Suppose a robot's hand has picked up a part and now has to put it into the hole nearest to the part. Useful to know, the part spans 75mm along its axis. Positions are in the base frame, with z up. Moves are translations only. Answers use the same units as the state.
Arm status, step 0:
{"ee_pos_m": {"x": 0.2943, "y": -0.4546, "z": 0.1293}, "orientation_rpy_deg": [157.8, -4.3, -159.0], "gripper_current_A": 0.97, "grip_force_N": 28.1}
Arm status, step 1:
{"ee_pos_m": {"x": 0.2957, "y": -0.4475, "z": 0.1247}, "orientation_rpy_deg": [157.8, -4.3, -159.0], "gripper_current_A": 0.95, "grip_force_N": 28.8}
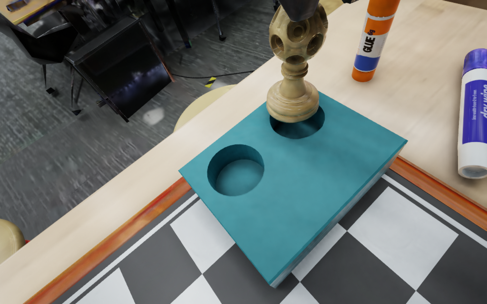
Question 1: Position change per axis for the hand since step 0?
{"x": 0.0014, "y": 0.0071, "z": -0.0046}
